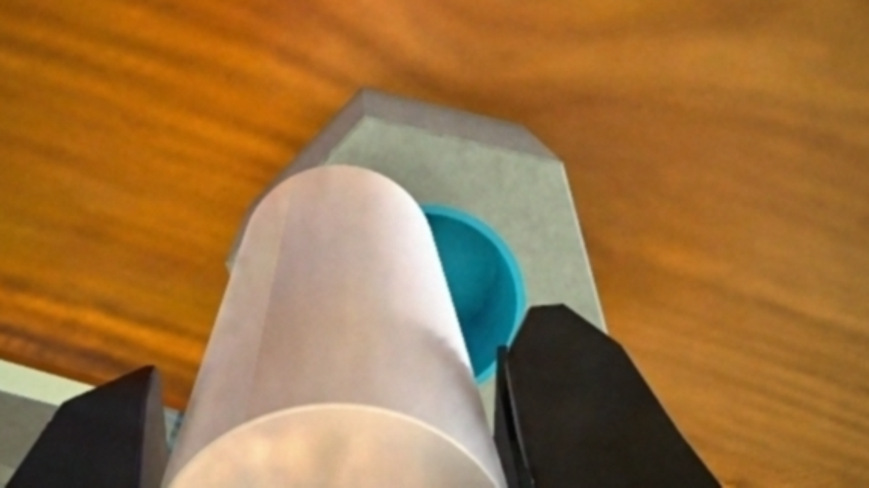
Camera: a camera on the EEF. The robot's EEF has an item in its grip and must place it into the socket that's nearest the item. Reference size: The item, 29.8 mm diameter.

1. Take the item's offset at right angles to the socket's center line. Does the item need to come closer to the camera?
No.
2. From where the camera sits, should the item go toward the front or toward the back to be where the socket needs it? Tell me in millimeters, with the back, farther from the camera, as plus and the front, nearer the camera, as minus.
+16 mm
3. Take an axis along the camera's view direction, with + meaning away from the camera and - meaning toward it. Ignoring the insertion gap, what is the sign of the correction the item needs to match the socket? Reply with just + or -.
+
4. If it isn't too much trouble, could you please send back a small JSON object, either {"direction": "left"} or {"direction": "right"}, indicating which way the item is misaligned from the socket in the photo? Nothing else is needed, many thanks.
{"direction": "left"}
